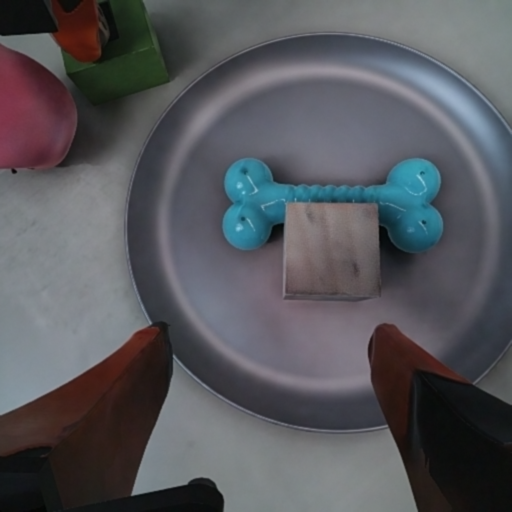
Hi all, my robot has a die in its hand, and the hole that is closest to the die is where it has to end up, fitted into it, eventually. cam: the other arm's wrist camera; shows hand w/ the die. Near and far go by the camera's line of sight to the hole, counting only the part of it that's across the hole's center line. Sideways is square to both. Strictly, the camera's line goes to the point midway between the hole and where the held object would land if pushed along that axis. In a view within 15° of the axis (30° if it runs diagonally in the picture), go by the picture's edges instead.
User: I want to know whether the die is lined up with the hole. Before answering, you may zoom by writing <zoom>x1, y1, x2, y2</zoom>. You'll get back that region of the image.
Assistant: <zoom>30, 0, 150, 120</zoom>
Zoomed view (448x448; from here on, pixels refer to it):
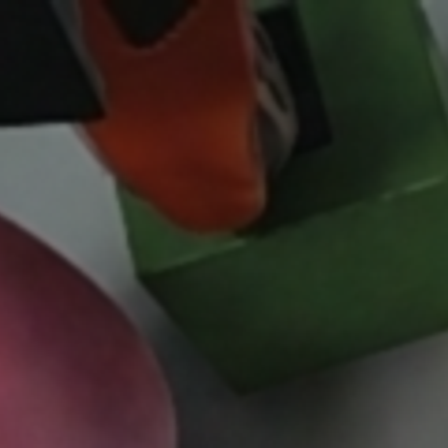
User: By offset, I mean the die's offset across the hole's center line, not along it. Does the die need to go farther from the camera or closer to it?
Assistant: Farther from the camera, by 10.8 mm.
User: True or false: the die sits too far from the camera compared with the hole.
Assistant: False
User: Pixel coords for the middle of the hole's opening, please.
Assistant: (225, 98)
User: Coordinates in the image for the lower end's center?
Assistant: (222, 137)
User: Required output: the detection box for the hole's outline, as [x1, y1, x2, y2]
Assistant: [127, 6, 325, 192]
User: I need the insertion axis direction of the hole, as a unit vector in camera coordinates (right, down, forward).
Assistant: [0.06, 0.18, 0.98]
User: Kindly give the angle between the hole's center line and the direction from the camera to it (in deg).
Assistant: 50 degrees
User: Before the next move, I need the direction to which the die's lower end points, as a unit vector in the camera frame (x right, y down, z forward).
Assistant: [0.16, 0.13, 0.98]
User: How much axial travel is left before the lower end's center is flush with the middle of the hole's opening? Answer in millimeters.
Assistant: 3.4 mm
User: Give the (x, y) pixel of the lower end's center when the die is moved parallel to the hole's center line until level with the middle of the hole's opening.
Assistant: (232, 152)
